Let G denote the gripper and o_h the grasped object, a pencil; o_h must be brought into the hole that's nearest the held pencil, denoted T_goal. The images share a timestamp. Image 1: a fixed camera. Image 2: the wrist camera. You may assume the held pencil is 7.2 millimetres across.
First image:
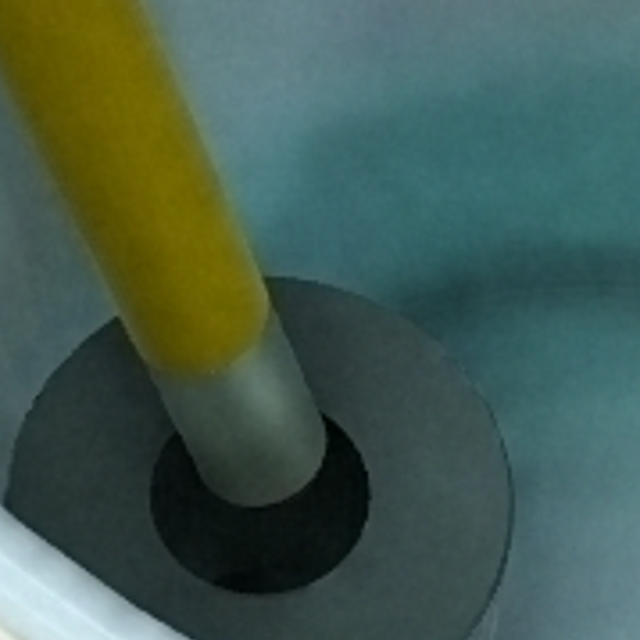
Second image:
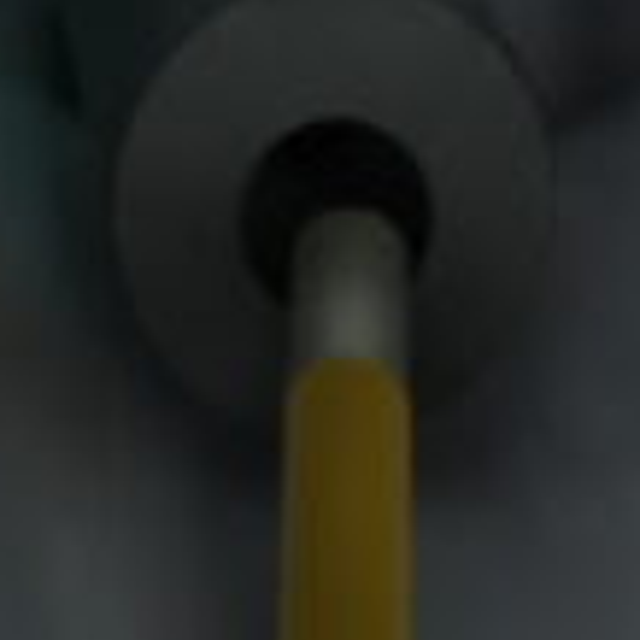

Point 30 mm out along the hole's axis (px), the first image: (259, 206)
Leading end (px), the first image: (270, 467)

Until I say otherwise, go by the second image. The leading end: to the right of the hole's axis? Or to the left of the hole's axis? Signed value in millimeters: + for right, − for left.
0

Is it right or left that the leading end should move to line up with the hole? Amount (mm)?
0 mm

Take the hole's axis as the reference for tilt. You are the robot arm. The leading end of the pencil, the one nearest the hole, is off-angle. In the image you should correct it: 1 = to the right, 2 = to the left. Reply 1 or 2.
2

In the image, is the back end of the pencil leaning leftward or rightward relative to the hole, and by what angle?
Leftward, 12°
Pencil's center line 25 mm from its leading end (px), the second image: (346, 530)
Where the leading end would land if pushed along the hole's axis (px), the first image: (270, 496)
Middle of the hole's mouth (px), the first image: (260, 493)

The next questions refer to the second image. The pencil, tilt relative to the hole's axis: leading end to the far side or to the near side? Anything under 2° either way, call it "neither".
Near side

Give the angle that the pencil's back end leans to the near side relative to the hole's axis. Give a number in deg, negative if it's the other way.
-9
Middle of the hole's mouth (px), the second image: (336, 222)
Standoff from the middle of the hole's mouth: 4 mm
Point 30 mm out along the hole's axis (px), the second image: (410, 468)
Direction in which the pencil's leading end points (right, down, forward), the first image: [0.21, 0.51, 0.83]
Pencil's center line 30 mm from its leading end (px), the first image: (114, 133)
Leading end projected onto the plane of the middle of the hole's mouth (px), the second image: (342, 214)
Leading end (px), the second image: (350, 240)

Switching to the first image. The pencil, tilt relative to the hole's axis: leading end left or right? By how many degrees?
Right, 14°

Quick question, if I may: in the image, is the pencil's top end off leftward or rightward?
It is off 14° leftward.
